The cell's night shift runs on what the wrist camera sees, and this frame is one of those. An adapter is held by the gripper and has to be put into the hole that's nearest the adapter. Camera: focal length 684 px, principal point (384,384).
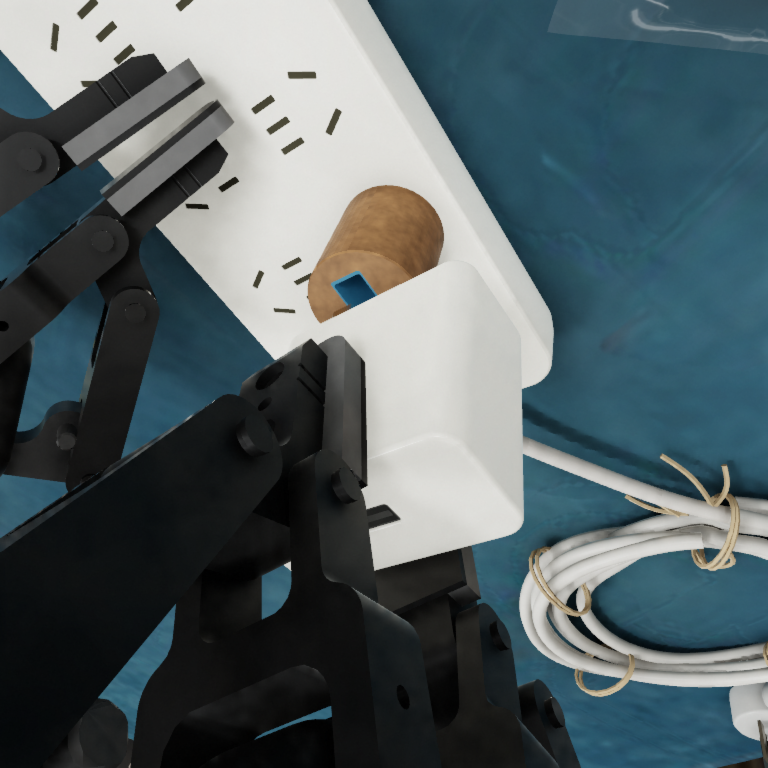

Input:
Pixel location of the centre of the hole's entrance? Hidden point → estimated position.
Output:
(364,303)
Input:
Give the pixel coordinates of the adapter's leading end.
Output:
(358,326)
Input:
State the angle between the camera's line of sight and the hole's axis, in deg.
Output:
38
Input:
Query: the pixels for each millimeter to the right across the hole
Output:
3.9
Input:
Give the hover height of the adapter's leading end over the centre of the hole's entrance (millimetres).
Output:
4.6
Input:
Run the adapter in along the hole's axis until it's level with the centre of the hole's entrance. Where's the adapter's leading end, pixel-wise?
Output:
(362,315)
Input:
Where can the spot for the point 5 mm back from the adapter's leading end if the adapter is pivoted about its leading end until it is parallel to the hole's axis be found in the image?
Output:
(354,338)
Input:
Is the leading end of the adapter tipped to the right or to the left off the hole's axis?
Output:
left
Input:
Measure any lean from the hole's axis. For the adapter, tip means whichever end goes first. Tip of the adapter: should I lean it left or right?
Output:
Right.
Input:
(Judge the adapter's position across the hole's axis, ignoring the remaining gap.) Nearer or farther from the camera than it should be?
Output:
farther
